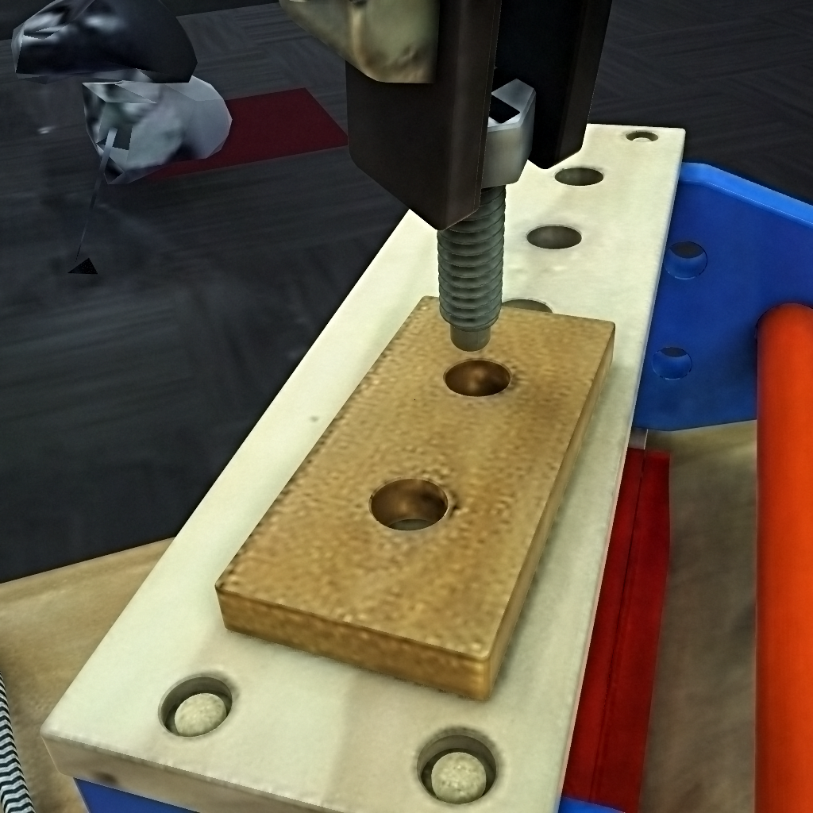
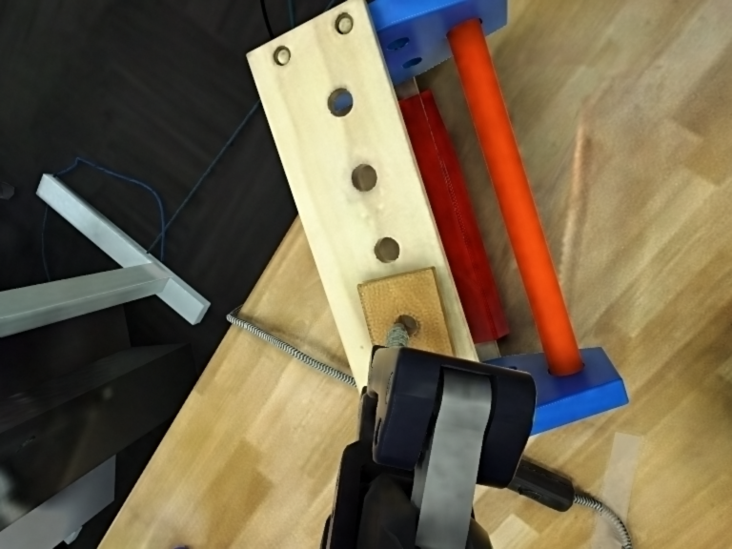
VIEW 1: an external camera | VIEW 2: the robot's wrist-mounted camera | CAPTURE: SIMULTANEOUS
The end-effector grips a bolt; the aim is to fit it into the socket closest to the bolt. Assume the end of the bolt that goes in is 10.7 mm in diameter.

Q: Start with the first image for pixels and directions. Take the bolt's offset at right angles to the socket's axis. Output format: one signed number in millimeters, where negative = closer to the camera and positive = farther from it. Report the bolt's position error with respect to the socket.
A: 1.7

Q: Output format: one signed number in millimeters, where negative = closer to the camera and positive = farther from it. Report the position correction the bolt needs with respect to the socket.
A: -1.7

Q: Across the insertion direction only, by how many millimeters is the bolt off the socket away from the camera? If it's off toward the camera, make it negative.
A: +1.7 mm

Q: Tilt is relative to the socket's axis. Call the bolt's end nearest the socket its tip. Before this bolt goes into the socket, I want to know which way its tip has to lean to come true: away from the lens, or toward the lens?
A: Toward the lens

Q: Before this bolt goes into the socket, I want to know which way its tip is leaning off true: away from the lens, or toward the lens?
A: Away from the lens

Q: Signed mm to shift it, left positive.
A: -1.2 mm

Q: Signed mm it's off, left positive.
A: 1.2 mm
